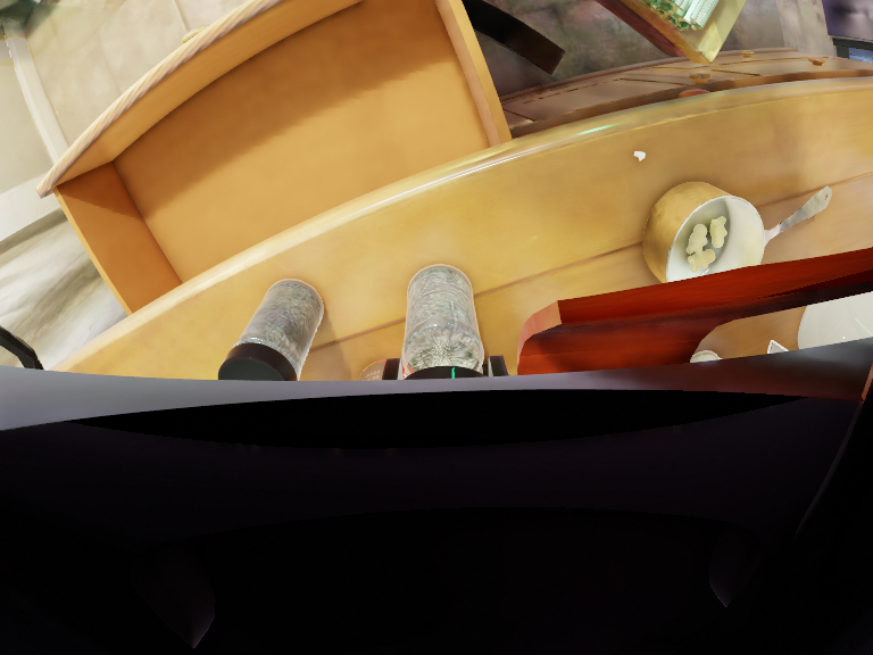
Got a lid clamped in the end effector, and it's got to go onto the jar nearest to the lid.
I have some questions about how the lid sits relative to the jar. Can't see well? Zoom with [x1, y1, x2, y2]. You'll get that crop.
[300, 270, 540, 510]
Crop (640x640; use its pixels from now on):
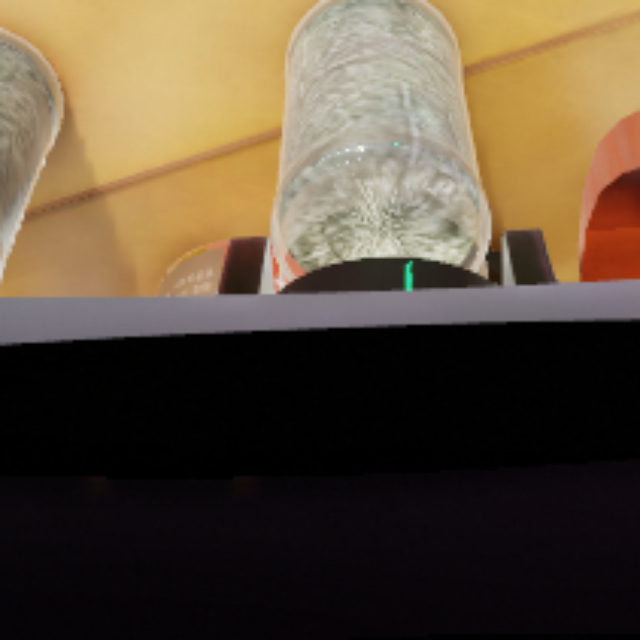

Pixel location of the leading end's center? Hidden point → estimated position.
[388, 330]

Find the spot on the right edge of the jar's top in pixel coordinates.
[491, 234]

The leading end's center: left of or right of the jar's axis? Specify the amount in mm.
Right, 0.5 mm

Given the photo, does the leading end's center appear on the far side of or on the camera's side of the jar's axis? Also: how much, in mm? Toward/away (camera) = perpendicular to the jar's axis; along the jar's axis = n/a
Camera's side, 4.7 mm

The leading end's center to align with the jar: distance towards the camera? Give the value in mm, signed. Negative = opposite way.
-4.7

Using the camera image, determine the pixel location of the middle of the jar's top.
[381, 240]

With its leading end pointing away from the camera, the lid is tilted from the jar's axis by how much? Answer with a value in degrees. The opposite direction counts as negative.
-15

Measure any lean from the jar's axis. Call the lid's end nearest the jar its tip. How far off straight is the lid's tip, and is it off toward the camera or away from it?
15°, toward the camera

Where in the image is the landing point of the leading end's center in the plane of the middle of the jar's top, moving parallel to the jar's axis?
[382, 221]

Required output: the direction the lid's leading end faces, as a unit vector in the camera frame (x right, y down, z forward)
[-0.01, -0.75, 0.66]

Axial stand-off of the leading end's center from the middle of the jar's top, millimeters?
31.3 mm
